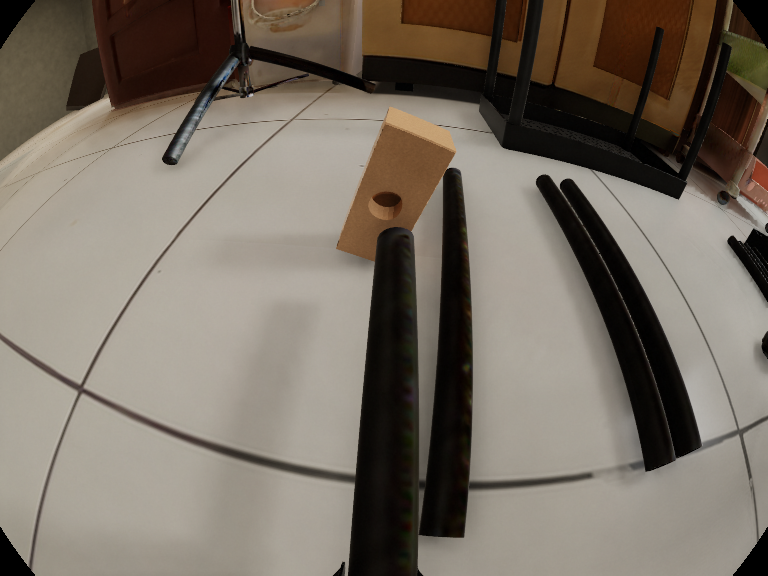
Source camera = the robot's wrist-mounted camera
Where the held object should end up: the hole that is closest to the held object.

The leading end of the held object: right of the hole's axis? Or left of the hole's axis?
Right
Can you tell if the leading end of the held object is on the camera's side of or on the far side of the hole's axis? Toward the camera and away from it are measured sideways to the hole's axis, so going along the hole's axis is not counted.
Far side
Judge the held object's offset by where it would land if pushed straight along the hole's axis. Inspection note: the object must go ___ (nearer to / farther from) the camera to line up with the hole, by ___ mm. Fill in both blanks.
Nearer to, 2 mm
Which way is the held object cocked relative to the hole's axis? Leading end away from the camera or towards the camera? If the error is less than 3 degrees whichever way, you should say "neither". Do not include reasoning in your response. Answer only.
neither
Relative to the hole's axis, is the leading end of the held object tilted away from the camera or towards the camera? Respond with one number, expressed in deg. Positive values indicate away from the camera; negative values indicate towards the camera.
1.4
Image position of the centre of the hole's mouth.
x=385, y=205
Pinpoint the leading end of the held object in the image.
x=395, y=241
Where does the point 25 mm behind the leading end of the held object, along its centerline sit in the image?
x=394, y=276
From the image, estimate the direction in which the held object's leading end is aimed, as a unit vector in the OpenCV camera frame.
[0.05, -0.71, 0.70]
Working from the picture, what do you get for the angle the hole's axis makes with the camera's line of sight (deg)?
32.0
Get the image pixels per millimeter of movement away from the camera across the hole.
1.5
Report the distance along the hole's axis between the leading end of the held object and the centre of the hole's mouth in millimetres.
28 mm
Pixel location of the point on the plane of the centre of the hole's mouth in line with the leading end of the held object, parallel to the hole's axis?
x=398, y=210
